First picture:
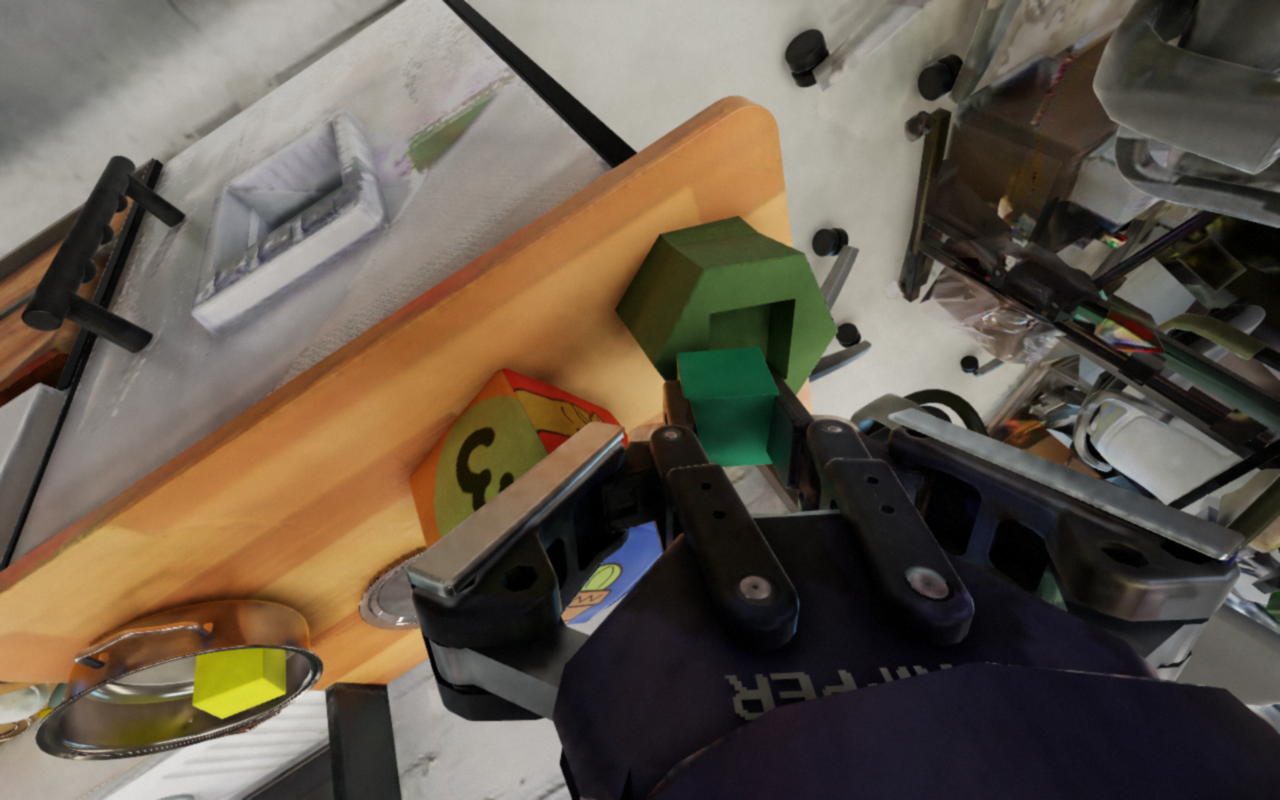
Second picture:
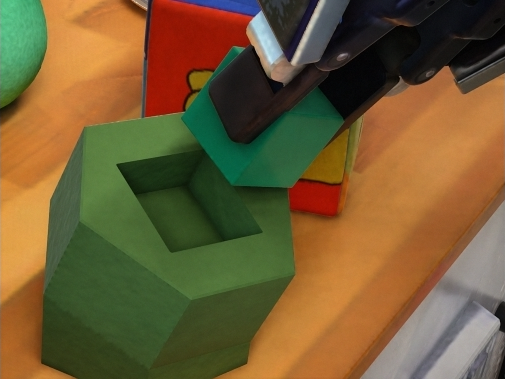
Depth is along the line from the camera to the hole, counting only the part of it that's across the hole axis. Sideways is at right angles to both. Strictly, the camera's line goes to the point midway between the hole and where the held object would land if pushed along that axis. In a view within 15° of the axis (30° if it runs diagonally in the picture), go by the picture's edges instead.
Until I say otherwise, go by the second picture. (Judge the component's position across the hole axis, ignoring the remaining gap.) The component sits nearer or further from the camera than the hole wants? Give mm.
Further, 18.2 mm.
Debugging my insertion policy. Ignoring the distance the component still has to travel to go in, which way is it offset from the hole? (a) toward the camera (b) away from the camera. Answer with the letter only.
b
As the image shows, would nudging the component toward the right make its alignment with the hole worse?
Yes
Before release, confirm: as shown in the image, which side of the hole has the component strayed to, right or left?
Right
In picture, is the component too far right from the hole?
Yes
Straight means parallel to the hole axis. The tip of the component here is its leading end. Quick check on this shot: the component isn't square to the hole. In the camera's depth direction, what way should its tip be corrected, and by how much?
Away from the camera, 14°
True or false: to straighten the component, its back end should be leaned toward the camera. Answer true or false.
true
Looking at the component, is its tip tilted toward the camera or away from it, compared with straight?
toward
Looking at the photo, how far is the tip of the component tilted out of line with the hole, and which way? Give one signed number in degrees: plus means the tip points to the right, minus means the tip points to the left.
-7°
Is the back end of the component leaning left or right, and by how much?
Right, 7°
